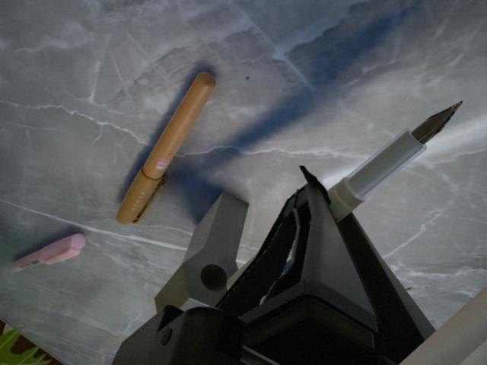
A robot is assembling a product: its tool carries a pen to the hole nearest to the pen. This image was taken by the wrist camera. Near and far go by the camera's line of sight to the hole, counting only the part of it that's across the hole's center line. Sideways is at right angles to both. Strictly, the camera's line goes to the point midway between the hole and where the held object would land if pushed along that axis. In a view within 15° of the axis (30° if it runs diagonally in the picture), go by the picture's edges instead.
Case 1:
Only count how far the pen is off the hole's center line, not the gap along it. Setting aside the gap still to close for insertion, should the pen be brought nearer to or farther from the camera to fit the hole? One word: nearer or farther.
nearer

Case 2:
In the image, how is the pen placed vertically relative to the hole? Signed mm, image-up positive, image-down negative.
-10.2 mm

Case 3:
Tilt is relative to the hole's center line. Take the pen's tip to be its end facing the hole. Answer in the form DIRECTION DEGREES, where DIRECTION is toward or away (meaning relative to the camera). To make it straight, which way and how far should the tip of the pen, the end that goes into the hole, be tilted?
away 11

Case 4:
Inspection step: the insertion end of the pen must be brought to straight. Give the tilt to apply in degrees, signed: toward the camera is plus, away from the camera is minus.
-11°
